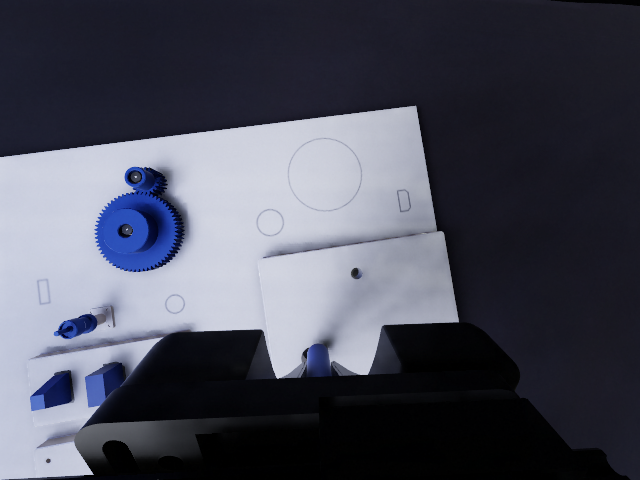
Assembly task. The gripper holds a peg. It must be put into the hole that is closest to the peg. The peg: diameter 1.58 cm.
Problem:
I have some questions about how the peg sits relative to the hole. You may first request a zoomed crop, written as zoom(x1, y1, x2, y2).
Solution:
zoom(250, 310, 350, 410)
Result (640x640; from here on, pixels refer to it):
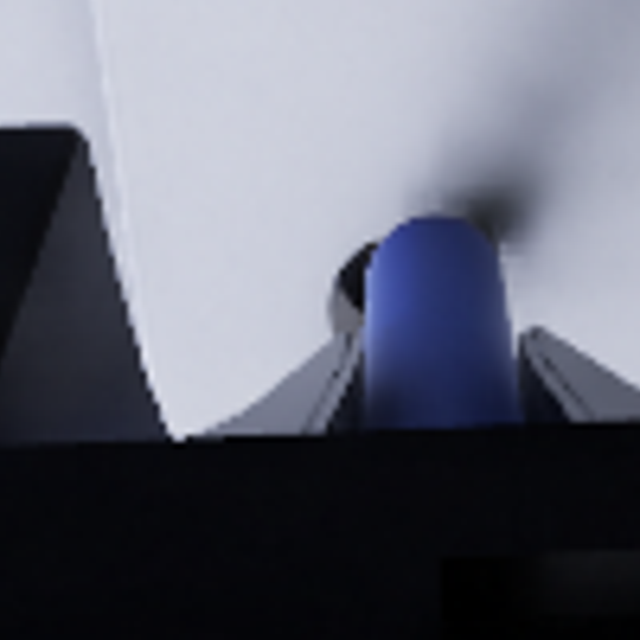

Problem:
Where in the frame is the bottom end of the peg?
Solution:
[435, 282]

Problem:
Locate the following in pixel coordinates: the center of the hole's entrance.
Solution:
[399, 308]

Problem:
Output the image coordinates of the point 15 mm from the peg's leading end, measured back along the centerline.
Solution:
[438, 347]

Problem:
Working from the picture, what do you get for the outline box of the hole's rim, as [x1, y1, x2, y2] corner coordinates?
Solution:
[329, 237, 469, 379]

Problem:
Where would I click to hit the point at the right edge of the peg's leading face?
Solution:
[503, 277]

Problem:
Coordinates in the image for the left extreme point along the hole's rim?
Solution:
[328, 313]

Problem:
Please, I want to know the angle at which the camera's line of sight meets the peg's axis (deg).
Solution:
24

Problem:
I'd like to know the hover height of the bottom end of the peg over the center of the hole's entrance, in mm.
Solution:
7.1

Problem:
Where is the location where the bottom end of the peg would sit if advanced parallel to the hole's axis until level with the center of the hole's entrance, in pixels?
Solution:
[433, 254]

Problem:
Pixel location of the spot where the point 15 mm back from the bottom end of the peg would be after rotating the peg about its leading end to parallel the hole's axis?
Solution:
[440, 348]

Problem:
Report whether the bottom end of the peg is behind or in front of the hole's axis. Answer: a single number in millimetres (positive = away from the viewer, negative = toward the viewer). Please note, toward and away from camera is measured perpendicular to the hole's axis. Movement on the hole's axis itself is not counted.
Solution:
-6.0

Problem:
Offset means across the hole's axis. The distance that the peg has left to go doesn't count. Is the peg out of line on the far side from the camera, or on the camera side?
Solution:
On the camera side, 6.0 mm.

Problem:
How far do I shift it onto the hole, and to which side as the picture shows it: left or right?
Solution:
4.3 mm to the left

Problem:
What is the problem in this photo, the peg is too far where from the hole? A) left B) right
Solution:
B

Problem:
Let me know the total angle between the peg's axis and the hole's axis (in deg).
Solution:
1
